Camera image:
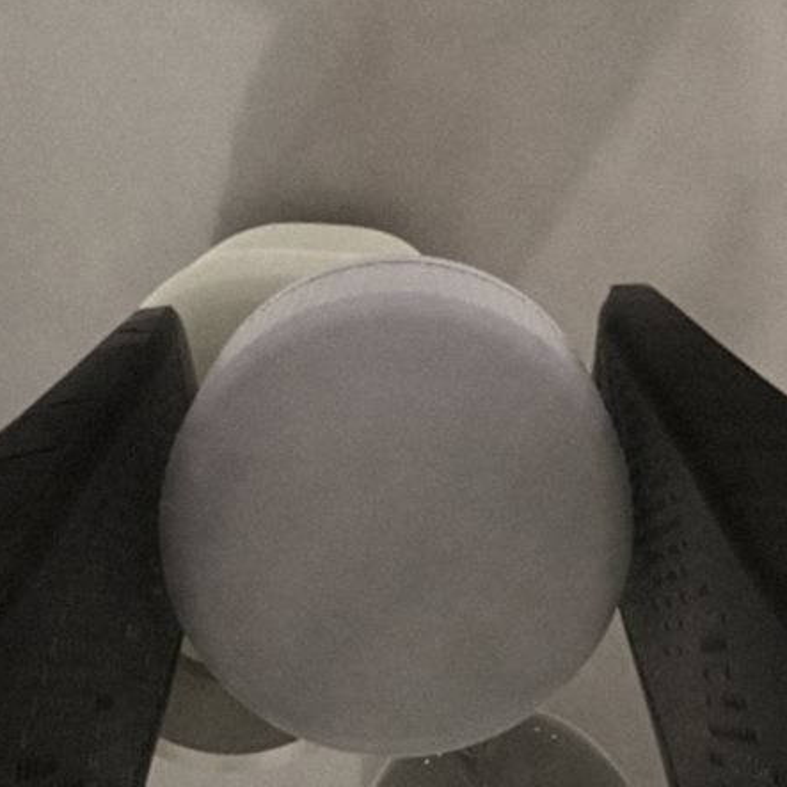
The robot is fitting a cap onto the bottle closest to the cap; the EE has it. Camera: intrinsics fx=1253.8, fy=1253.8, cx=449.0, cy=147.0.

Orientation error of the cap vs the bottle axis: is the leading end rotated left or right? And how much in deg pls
0°
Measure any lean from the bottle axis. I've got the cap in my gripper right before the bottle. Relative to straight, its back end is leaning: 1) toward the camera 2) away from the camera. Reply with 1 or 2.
2
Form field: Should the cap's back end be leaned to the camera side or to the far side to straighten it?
The back end should be leaned 4° to the camera side.
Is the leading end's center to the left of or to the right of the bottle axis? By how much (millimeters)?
Right, 12.9 mm
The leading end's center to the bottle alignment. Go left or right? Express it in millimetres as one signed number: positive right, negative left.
-12.9
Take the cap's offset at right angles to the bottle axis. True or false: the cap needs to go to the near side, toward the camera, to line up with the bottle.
False
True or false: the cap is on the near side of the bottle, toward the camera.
True
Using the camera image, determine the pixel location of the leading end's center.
(399, 461)
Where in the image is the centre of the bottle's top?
(235, 600)
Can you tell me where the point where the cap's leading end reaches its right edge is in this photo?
(603, 496)
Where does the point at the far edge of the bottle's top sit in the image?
(203, 772)
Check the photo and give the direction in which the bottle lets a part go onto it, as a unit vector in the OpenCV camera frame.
[-0.05, -0.01, 1.00]
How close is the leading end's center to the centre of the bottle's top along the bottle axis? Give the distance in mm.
4.1 mm
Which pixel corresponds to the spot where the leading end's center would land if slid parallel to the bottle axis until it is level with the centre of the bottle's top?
(399, 450)
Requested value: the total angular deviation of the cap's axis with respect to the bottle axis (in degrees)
4°
